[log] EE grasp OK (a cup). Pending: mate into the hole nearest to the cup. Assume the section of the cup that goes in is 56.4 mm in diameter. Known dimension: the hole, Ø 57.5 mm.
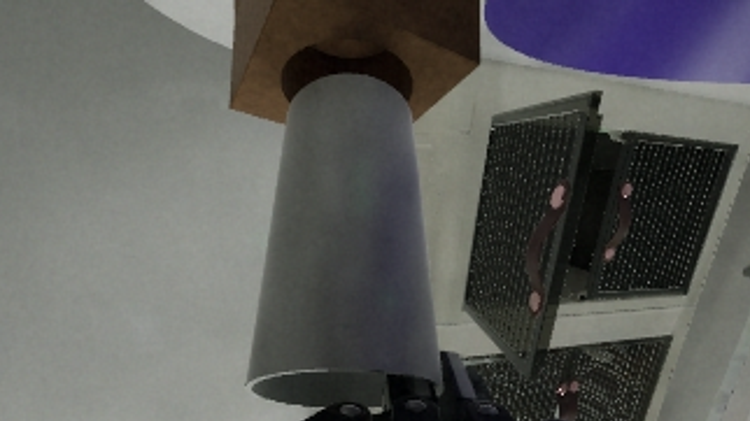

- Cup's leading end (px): (349,126)
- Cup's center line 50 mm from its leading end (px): (348,232)
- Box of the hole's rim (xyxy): [280, 39, 413, 126]
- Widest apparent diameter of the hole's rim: 133 px
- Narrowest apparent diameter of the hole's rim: 86 px
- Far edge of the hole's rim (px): (346,126)
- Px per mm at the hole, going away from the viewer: 1.5
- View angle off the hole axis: 55°
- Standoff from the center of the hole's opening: 21.8 mm
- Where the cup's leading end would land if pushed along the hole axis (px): (351,78)

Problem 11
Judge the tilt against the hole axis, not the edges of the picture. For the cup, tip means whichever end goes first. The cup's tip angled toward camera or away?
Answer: away

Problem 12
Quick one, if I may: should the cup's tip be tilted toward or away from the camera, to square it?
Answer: Toward

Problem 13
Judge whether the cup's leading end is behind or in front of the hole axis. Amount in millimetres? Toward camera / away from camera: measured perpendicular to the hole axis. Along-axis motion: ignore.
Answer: In front, 7.2 mm

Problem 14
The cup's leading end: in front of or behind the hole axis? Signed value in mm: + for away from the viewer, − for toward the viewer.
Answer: -7.2

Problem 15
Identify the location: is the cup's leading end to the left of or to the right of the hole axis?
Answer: Right

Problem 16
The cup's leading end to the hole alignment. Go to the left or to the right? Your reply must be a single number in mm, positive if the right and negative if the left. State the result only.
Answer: -1.6
